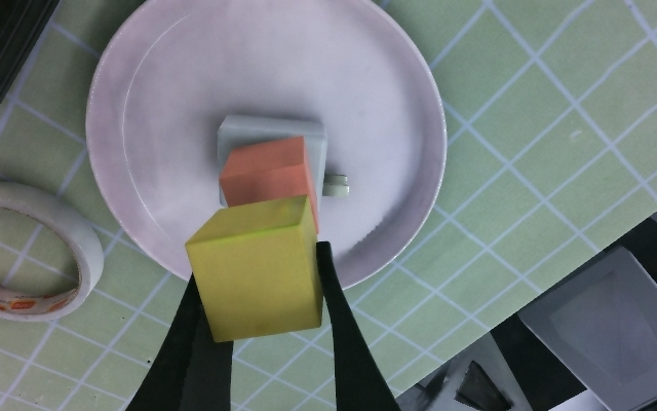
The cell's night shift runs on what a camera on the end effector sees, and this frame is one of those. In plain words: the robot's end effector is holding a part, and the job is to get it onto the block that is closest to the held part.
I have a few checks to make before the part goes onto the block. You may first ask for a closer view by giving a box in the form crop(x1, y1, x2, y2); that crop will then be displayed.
crop(150, 110, 400, 360)
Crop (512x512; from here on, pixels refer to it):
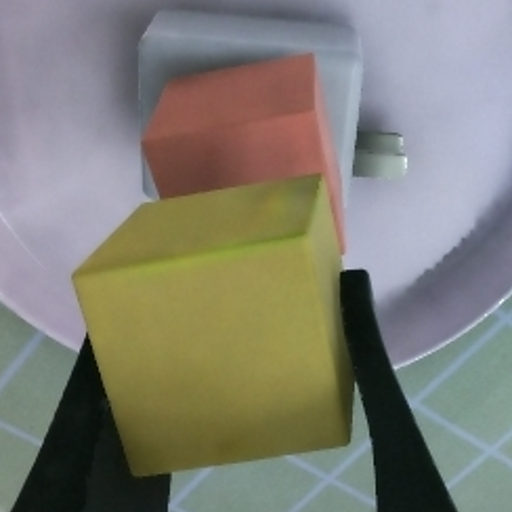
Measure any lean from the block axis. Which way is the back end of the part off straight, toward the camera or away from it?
Toward the camera, by 12.0°.
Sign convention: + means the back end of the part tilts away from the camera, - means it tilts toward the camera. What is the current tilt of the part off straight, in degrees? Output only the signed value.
-12.0
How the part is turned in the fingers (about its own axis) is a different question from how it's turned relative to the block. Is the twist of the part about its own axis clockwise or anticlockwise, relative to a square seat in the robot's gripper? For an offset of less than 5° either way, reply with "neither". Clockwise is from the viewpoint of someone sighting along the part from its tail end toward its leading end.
neither
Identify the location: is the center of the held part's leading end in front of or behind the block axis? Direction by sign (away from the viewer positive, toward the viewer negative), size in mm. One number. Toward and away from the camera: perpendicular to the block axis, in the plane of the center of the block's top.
3
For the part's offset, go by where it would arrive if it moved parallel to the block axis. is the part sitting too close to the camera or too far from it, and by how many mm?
too far from the camera, 3 mm
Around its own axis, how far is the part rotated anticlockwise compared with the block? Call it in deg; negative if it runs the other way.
0.4
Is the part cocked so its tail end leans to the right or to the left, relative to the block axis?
left
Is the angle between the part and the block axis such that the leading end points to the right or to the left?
right
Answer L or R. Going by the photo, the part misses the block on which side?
R
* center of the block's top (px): [247, 201]
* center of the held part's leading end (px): [252, 273]
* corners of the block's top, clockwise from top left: [138, 141], [314, 108], [347, 256], [188, 285]
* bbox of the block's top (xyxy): [138, 108, 347, 285]
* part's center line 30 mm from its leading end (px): [221, 347]
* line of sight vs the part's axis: 23.2°
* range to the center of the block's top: 16.7 cm
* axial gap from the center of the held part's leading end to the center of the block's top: 22 mm
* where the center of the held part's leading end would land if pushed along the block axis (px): [259, 214]
